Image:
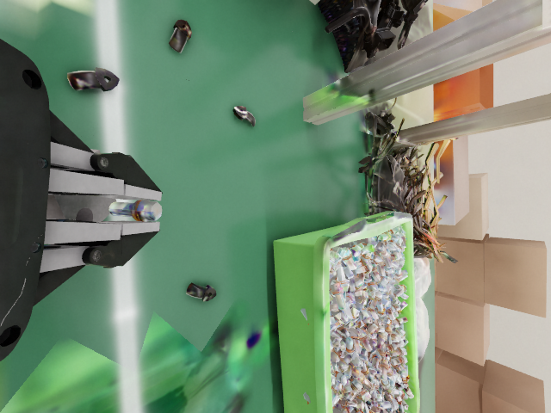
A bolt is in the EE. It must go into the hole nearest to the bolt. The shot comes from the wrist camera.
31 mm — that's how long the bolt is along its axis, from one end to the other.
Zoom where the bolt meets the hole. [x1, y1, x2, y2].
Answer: [50, 150, 200, 300]
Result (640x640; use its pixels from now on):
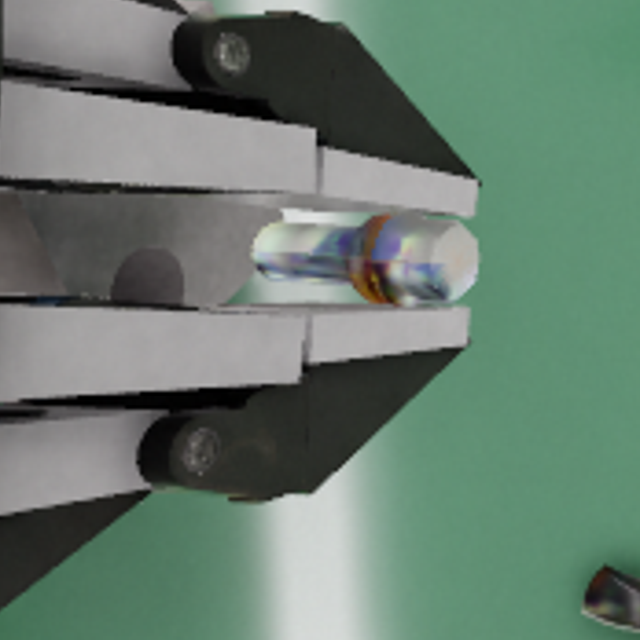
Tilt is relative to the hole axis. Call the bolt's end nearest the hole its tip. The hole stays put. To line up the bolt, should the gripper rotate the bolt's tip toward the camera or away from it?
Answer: Rotate the tip 11° toward the camera.
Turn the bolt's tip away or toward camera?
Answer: toward
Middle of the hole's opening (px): (149, 294)
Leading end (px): (273, 251)
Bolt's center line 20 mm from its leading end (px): (392, 258)
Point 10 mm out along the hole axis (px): (217, 297)
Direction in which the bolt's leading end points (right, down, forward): [-1.00, -0.06, 0.07]
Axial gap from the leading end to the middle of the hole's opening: 18 mm
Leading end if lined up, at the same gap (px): (269, 300)
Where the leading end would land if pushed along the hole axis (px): (153, 244)
